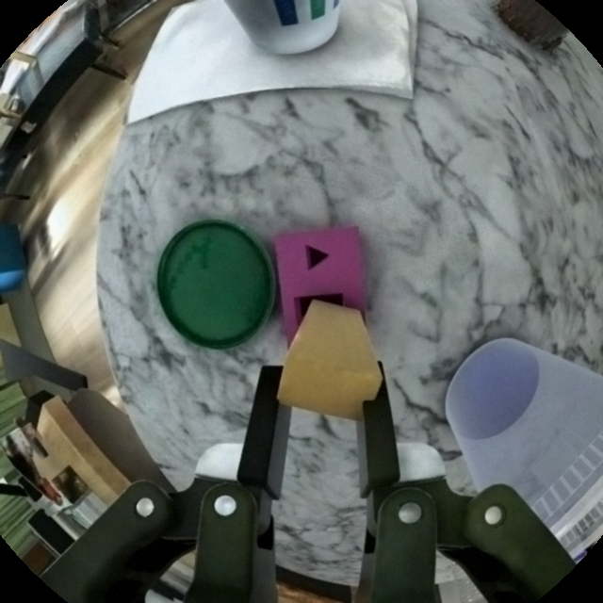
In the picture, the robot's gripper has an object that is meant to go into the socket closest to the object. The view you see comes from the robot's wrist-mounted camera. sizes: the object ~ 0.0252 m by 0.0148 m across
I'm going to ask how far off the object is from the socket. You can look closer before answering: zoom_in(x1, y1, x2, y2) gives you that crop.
zoom_in(250, 260, 390, 400)
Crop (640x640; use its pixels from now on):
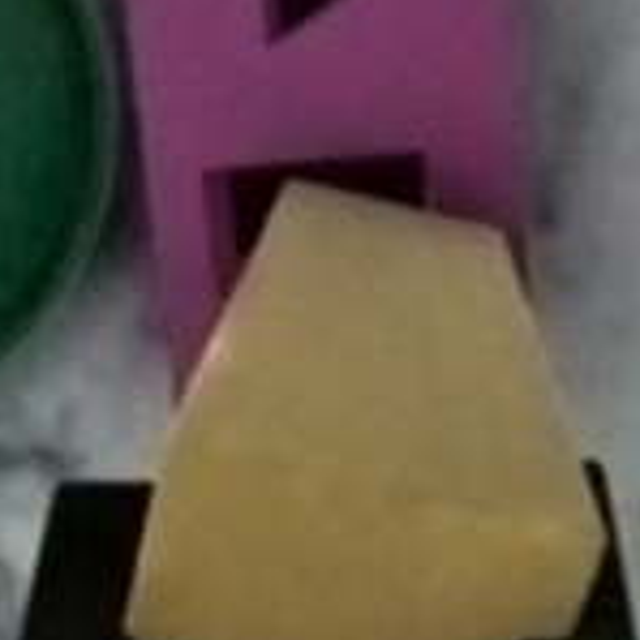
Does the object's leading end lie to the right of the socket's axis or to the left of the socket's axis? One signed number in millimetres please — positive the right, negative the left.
7.1
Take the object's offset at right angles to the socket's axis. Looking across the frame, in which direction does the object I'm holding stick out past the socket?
To the right.
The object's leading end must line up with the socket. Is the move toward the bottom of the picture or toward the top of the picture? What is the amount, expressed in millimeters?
up, 3.6 mm
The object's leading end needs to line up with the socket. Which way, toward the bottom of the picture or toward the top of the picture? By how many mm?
up, 3.6 mm
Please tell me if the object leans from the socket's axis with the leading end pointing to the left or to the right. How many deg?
right, 1°
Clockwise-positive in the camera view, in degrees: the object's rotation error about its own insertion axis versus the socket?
19°
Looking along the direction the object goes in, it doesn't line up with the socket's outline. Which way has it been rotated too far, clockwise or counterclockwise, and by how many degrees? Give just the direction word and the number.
clockwise 19
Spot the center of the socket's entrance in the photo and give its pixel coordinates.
[319, 227]
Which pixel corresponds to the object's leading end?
[380, 264]
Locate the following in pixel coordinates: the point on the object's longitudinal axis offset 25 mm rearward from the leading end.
[376, 331]
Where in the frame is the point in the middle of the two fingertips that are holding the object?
[336, 561]
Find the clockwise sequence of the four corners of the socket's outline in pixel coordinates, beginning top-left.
[200, 170], [426, 150], [436, 283], [215, 300]
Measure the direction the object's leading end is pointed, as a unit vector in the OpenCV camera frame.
[0.13, -0.20, 0.97]
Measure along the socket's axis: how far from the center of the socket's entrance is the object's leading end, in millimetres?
Unclear when looking along the axis: roughly 0 to 11 mm. A side view would settle it.
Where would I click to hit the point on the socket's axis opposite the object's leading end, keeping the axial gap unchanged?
[318, 231]
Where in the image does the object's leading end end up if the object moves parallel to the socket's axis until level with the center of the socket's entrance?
[380, 259]
